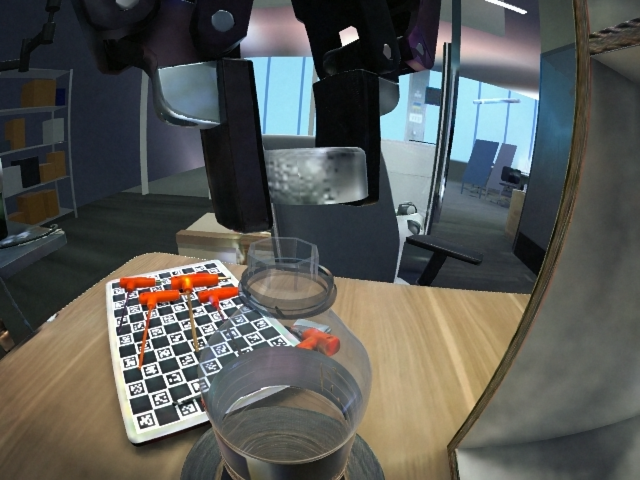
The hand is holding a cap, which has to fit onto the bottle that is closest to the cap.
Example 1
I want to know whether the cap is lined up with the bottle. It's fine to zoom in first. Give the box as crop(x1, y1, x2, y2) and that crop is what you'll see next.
crop(180, 100, 400, 320)
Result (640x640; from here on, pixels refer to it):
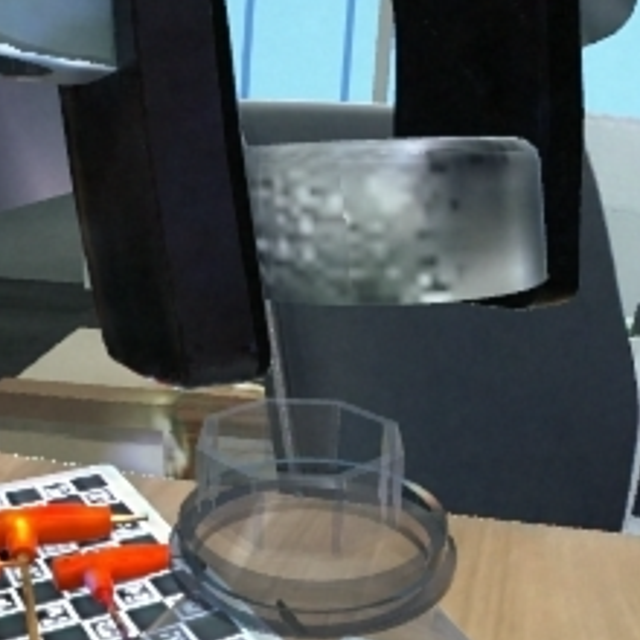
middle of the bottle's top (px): [299, 435]
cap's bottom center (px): [389, 275]
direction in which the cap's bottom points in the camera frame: [0.03, 0.95, 0.31]
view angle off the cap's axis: 80.9°
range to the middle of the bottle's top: 8.4 cm
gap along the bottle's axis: 18.1 mm
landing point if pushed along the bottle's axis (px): [375, 470]
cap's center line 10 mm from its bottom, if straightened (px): [398, 156]
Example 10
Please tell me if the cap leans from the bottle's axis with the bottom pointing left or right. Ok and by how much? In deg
right, 6.0°
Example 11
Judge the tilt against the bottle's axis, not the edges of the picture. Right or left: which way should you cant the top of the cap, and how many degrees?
Right, 6.0 degrees
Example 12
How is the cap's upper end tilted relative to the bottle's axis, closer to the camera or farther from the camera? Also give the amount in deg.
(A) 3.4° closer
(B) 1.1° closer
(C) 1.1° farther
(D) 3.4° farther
D
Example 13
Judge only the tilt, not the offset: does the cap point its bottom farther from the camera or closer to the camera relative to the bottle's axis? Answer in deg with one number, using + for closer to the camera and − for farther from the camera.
3.4
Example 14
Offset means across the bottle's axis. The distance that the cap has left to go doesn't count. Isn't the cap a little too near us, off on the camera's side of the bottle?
Yes
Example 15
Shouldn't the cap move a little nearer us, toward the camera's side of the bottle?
No
